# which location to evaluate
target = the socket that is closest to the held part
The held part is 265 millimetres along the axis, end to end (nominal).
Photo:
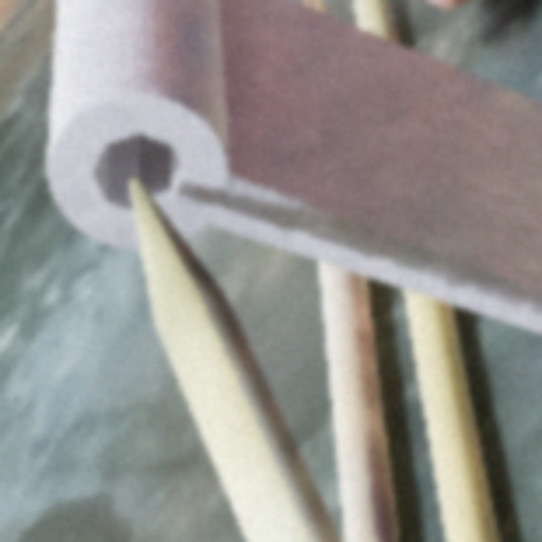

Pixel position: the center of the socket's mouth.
(139, 173)

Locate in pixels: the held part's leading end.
(134, 182)

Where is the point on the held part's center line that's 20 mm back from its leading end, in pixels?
(213, 358)

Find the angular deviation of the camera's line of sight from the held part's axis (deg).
35

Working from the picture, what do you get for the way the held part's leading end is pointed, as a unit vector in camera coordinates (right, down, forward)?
[-0.44, -0.57, 0.69]

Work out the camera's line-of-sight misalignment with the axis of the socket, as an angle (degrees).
26

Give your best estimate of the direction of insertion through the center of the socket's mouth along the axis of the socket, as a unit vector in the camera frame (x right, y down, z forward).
[-0.24, -0.49, 0.84]

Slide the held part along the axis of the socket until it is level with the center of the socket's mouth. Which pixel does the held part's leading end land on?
(134, 174)

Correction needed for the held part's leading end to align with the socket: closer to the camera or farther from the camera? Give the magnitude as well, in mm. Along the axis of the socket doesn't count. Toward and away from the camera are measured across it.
0.1 mm closer

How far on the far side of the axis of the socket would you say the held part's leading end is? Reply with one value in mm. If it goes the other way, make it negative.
+0.1

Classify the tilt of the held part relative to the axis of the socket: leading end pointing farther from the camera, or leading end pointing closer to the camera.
Closer

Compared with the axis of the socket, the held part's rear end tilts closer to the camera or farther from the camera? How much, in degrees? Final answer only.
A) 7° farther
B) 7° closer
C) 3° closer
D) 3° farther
A

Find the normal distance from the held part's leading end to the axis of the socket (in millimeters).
0.3
